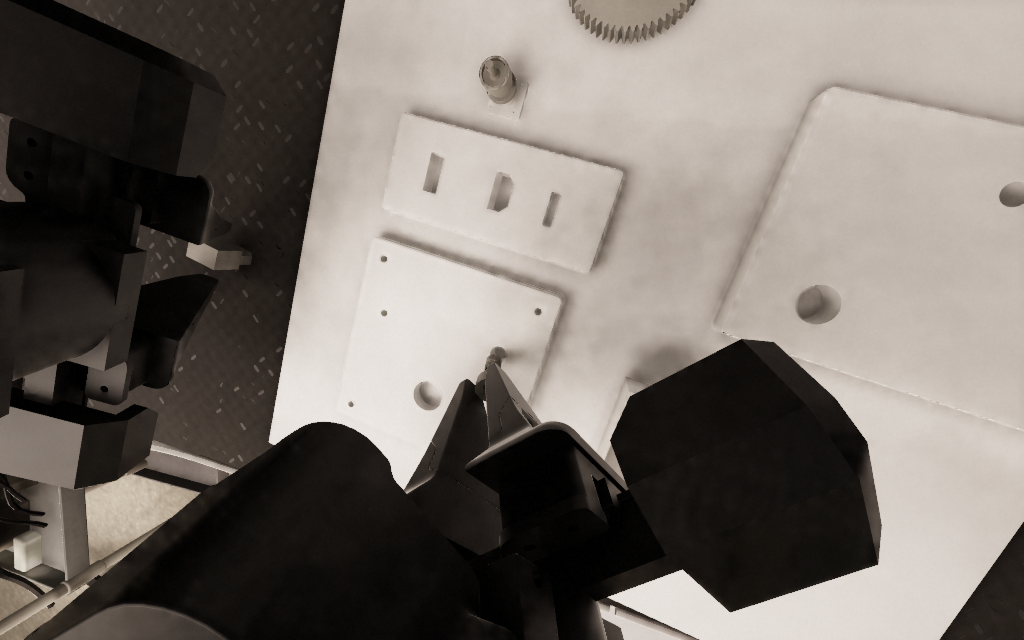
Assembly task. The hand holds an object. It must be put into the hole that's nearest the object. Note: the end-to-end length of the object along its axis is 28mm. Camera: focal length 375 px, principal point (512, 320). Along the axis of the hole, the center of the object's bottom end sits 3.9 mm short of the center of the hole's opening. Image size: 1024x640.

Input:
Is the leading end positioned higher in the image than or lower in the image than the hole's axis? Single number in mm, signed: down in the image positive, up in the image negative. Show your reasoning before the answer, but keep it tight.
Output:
Leading end at (494, 360), hole at (498, 354)
Gap along the axis ≈ 3.9 mm
Pushed straight in, it lands at (496, 358)
Its miss has a component of 4.1 px down in the image
Scale that way ≈ 1.81 px/mm
Offset = 4.1 / 1.81 = 2.3 mm
=> 2.3
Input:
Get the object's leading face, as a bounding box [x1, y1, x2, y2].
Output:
[486, 353, 501, 367]
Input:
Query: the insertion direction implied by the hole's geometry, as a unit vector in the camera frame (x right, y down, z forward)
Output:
[0.22, -0.15, 0.96]
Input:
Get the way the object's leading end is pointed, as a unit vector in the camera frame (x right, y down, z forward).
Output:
[0.05, -0.39, 0.92]
